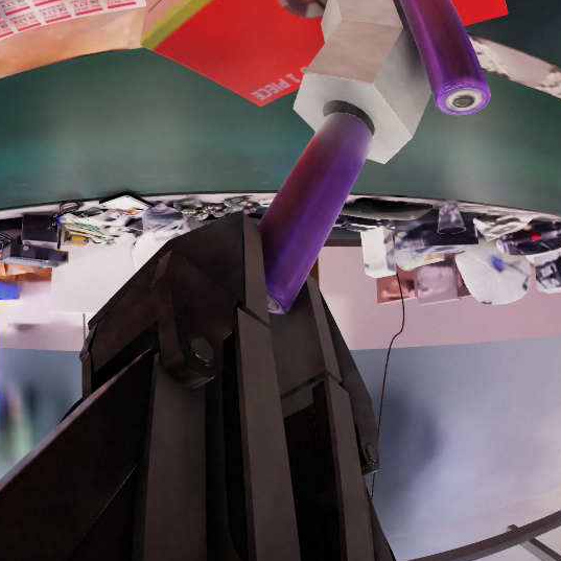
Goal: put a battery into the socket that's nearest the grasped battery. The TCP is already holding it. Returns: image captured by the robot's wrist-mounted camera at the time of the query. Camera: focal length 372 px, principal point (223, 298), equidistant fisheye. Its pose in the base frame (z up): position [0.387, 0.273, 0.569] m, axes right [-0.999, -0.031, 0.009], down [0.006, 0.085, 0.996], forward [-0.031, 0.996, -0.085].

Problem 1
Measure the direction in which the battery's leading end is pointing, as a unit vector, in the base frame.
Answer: [-0.52, 0.16, -0.84]
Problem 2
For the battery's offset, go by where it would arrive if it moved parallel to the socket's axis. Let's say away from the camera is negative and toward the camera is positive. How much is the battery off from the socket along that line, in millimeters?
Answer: +1.8 mm
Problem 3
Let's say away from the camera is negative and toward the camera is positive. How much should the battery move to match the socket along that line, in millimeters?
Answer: -1.8 mm
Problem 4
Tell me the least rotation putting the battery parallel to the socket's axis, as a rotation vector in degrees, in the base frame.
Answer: [-10, 0, 6]
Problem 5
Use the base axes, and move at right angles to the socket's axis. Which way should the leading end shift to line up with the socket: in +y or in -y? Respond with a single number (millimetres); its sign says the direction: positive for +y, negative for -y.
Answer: 1.9
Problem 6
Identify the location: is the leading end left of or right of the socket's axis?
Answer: right
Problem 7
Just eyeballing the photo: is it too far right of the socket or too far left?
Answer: It's too far right.
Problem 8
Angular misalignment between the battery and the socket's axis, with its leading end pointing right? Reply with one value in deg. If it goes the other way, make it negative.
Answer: -1
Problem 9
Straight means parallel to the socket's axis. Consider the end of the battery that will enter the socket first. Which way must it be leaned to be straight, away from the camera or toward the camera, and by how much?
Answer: Toward the camera, 12°
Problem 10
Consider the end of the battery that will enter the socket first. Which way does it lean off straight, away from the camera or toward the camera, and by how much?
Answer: Away from the camera, 12°
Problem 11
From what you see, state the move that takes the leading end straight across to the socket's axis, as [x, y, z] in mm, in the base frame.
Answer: [1.4, 1.9, -1.0]
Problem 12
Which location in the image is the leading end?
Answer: (347, 132)
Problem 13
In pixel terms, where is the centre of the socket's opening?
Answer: (348, 120)
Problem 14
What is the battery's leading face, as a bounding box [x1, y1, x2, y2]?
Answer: [322, 110, 373, 153]
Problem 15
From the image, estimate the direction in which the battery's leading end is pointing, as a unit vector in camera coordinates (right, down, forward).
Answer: [0.50, -0.83, 0.24]
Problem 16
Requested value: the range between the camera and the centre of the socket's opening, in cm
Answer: 13.2 cm
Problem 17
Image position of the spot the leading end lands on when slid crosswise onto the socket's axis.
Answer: (341, 132)
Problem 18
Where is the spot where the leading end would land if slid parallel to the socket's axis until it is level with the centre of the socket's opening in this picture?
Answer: (354, 121)
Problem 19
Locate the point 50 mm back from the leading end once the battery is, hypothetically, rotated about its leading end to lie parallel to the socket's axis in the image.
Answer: (273, 259)
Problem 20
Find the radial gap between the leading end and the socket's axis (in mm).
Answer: 2.6 mm
